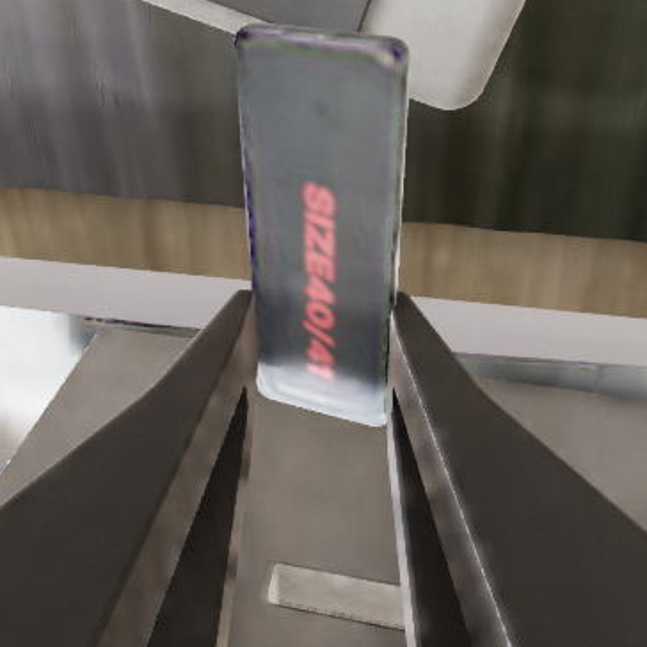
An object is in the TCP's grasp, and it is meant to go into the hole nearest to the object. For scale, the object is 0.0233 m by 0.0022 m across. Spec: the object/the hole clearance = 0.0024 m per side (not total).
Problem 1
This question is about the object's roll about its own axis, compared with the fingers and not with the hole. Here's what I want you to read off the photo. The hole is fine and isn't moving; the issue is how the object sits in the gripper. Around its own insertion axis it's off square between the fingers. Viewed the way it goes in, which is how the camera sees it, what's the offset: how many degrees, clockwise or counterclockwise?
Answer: 18 degrees clockwise
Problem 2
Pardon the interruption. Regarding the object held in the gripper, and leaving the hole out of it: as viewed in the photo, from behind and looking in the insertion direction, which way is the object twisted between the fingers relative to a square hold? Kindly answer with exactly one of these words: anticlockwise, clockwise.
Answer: clockwise
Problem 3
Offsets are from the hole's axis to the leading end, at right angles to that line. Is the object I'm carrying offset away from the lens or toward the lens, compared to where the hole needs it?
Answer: It's offset away from the lens.
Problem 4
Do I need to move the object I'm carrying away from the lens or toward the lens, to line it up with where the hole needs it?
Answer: I need to move it toward the lens.
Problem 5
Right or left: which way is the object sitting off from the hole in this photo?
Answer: left
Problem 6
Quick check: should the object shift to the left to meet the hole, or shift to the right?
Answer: It should shift to the right.
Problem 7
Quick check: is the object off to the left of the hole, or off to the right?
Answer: It's off to the left.
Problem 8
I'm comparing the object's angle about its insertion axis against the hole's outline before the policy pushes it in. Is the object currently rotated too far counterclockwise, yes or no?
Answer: No.
